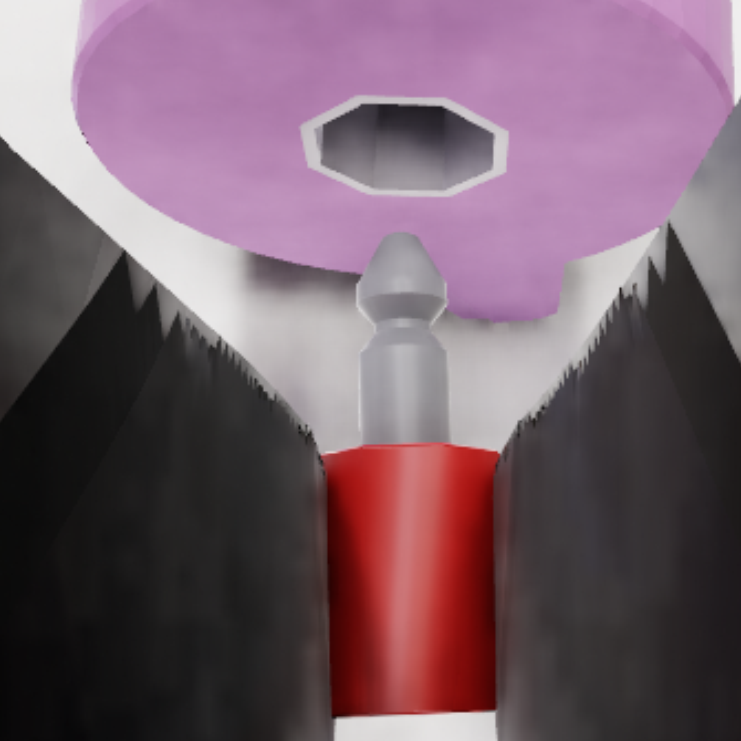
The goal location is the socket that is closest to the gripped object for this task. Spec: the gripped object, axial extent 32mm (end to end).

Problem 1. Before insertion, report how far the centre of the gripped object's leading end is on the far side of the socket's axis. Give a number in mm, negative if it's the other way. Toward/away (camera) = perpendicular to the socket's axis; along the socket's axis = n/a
-3.8
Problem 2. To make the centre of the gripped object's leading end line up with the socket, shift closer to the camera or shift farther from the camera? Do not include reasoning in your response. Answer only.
Farther
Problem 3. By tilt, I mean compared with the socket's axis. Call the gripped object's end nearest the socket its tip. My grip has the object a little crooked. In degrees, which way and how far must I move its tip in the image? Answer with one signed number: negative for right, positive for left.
-4°
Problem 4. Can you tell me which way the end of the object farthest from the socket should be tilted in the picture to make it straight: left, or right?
Left
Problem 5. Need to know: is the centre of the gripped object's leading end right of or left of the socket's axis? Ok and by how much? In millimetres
Left, 0.1 mm
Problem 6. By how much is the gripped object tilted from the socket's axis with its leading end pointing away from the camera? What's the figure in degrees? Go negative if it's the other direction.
-7
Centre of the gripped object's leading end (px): (400, 235)
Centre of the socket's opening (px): (405, 149)
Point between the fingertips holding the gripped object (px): (404, 430)
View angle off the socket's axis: 62 degrees
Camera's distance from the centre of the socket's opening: 10.4 cm
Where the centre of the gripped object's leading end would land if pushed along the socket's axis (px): (405, 122)
